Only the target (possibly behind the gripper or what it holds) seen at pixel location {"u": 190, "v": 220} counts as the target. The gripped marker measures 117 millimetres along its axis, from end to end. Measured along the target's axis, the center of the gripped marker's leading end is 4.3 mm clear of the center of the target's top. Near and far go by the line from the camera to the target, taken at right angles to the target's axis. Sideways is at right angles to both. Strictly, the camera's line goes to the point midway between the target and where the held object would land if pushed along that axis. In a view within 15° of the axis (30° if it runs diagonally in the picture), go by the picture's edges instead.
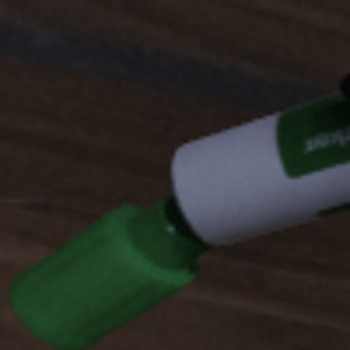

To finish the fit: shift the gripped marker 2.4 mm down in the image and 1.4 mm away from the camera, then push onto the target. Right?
No. Swing the gripped marker's upper end 20° up in the image and 7° towards the camera, pivoting on its bottom. Then make that move, and slide it straight on.

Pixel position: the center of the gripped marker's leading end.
[198, 196]

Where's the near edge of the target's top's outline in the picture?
[174, 231]

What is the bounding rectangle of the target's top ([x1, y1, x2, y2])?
[160, 194, 219, 247]

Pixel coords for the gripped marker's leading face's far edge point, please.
[217, 181]

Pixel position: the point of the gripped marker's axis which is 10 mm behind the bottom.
[274, 172]

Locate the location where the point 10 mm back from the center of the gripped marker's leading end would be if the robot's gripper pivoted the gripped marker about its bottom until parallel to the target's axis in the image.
[257, 156]

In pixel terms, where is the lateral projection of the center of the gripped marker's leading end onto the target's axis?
[214, 204]

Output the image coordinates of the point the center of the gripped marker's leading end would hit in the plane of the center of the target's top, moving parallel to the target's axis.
[174, 212]
